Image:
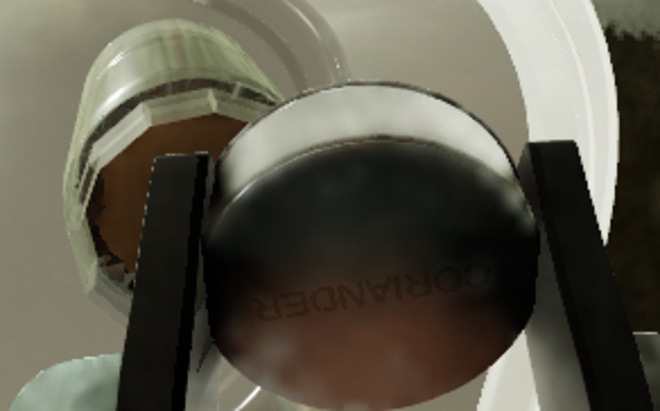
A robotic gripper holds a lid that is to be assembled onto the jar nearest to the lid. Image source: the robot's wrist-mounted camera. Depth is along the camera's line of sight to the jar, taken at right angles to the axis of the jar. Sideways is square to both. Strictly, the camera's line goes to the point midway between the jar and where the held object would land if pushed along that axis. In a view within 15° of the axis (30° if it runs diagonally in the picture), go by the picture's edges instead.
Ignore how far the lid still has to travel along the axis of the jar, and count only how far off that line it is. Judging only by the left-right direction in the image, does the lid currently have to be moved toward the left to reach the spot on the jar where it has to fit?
Yes
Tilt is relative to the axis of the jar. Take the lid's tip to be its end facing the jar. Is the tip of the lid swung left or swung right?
It's swung right.
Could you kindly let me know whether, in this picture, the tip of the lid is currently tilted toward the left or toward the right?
The tip is tilted toward the right.
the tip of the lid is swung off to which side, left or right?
right
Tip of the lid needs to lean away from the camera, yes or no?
Yes
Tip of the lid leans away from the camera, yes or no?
No
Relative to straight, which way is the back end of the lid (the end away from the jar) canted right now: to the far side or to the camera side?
Far side
